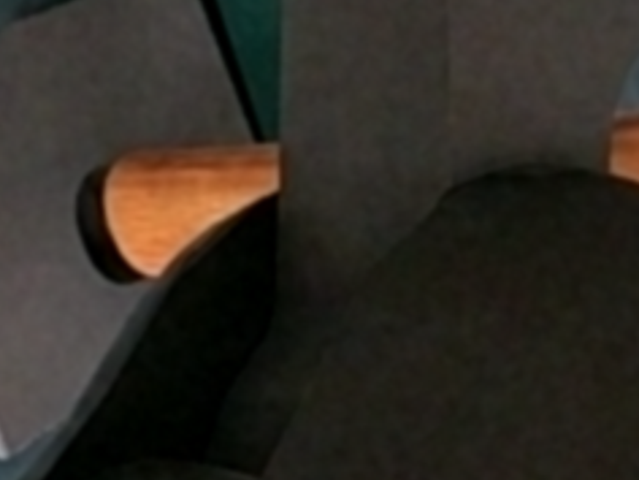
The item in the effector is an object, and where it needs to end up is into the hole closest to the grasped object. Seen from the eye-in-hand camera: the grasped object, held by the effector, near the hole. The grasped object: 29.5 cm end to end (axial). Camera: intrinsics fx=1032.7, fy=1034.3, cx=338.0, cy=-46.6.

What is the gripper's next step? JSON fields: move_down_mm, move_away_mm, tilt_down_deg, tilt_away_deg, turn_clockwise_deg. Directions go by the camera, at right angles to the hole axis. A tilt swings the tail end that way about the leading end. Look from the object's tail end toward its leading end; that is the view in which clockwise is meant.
{"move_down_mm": 2.2, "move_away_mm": 2.5, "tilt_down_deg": -1, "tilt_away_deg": -1, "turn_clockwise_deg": 0}
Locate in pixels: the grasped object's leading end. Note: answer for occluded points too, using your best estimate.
(143, 212)
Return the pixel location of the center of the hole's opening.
(118, 223)
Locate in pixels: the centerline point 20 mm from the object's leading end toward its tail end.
(193, 210)
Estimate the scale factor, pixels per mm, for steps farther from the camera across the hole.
3.7
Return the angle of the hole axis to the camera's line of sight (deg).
30°
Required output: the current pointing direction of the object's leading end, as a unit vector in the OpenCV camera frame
[-0.67, 0.20, 0.71]
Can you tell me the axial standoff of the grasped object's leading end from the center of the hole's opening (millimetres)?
15.5 mm
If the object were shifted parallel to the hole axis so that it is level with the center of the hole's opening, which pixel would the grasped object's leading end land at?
(109, 214)
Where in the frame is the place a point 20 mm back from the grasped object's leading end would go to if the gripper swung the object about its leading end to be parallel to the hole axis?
(191, 209)
